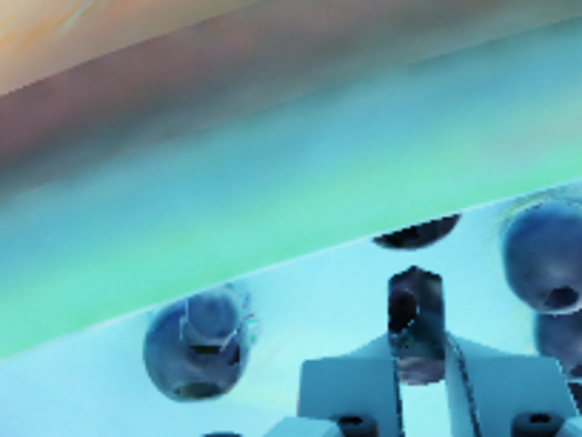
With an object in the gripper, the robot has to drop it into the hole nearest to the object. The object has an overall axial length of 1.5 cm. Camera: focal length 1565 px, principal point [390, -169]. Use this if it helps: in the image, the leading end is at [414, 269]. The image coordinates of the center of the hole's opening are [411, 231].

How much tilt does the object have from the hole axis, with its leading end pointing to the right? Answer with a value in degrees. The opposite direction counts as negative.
5
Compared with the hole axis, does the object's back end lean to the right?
no
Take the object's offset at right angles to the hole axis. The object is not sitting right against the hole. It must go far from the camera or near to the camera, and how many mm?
Near to the camera, by 5 mm.
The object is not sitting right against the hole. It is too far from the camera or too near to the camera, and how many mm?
Too far from the camera, by 5 mm.
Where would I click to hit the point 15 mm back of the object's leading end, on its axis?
[418, 369]
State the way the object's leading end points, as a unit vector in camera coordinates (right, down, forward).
[-0.02, -0.73, 0.68]
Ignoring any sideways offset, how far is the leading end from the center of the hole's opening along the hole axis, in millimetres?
3 mm
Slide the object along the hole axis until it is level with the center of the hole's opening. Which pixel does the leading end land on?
[411, 249]
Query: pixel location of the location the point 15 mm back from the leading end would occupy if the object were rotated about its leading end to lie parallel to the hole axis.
[428, 368]
